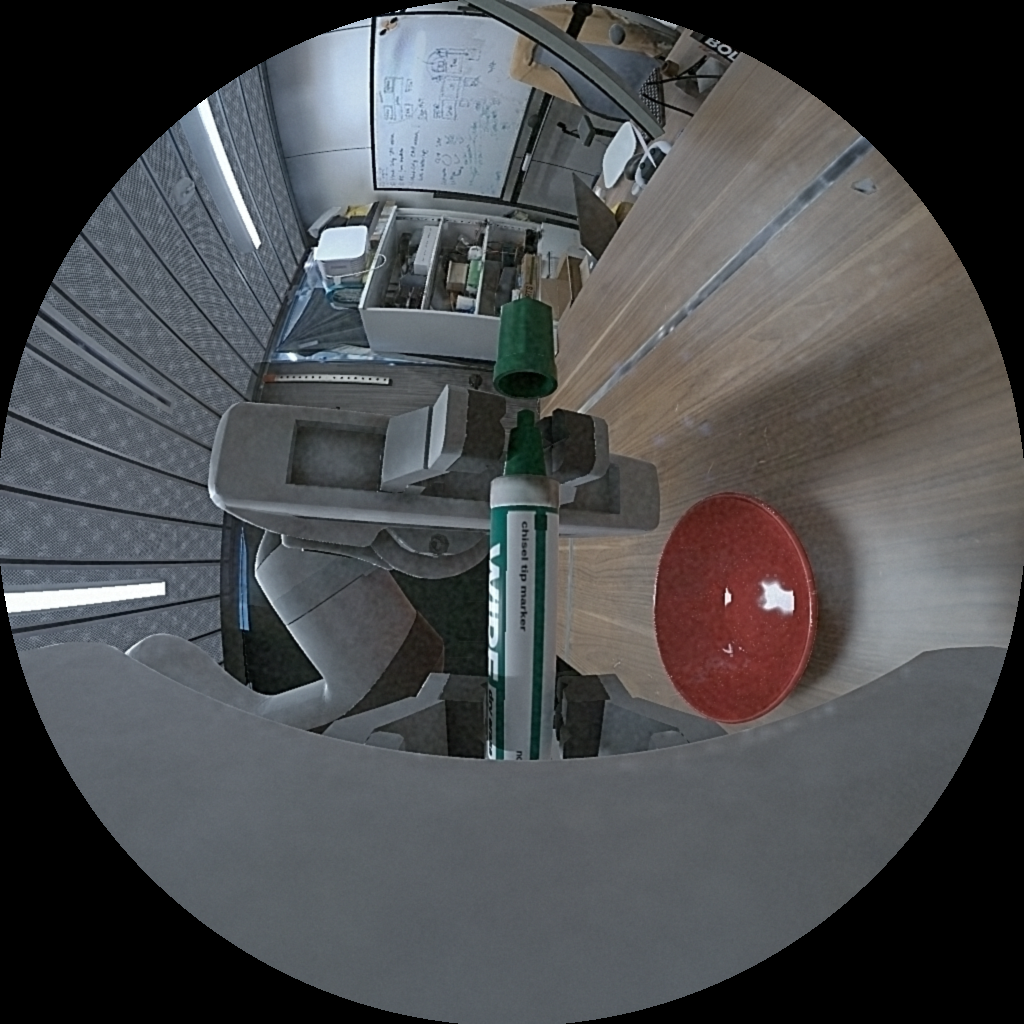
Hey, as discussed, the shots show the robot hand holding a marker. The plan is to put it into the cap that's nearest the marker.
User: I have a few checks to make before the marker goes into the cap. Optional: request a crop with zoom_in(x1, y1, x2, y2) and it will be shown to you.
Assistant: zoom_in(400, 350, 600, 550)
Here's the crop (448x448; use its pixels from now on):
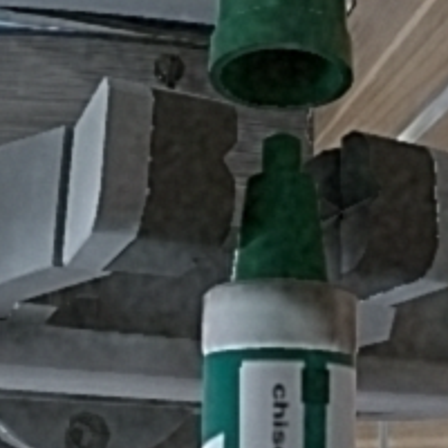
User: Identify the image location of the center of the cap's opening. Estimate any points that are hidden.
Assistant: (281, 79)
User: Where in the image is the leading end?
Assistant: (281, 126)
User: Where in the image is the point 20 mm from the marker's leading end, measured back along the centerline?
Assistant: (280, 294)
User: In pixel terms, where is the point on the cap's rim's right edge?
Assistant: (342, 81)
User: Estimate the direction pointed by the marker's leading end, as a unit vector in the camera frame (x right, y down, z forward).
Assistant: [0.02, -0.99, 0.12]
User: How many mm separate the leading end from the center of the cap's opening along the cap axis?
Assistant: 7.6 mm
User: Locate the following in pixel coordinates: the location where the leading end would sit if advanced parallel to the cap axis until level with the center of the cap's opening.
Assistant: (282, 70)
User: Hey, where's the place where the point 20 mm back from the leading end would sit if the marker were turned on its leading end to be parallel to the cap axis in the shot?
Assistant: (278, 293)
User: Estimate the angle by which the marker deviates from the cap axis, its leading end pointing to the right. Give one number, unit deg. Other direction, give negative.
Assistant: -1
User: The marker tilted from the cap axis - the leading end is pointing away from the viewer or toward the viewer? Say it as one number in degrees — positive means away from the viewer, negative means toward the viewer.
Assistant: -1
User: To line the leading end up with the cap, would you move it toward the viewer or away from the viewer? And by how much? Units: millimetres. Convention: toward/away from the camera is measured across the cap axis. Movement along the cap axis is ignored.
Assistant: 2.3 mm away
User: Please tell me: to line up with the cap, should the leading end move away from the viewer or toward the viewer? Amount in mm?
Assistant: 2.3 mm away
